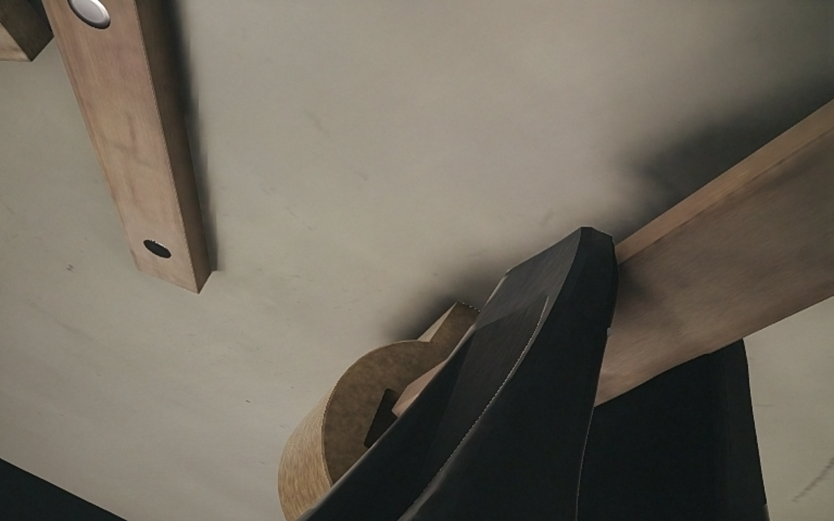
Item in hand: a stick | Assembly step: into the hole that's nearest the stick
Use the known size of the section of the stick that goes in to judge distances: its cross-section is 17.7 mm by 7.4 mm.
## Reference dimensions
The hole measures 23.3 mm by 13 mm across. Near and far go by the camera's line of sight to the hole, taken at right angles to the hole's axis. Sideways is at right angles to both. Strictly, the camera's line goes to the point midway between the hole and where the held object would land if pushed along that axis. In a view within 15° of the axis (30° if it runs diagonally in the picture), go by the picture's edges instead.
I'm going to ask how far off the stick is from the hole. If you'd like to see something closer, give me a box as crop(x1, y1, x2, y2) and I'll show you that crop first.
crop(330, 281, 570, 521)
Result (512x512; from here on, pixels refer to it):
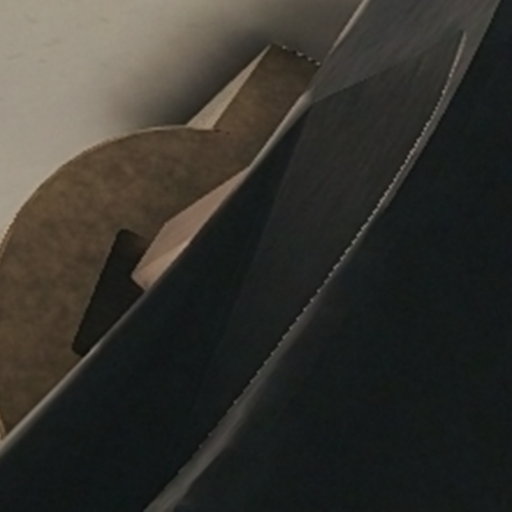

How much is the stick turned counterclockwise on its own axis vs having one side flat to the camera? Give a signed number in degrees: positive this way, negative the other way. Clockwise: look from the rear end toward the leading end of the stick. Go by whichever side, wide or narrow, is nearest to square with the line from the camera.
24

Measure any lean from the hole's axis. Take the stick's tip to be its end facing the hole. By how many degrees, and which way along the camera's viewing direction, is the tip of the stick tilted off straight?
12° toward the camera

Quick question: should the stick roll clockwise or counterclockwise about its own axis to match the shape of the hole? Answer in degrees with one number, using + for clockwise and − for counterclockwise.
-13

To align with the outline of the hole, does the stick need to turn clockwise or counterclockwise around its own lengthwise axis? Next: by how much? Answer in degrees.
Counterclockwise, 13°
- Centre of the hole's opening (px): (206, 342)
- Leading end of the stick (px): (218, 312)
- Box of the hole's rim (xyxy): [68, 226, 336, 460]
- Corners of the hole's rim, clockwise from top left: (120, 226), (336, 332), (294, 460), (68, 352)
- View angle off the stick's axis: 36°
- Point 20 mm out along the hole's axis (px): (289, 292)
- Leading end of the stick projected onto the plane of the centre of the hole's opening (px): (201, 323)
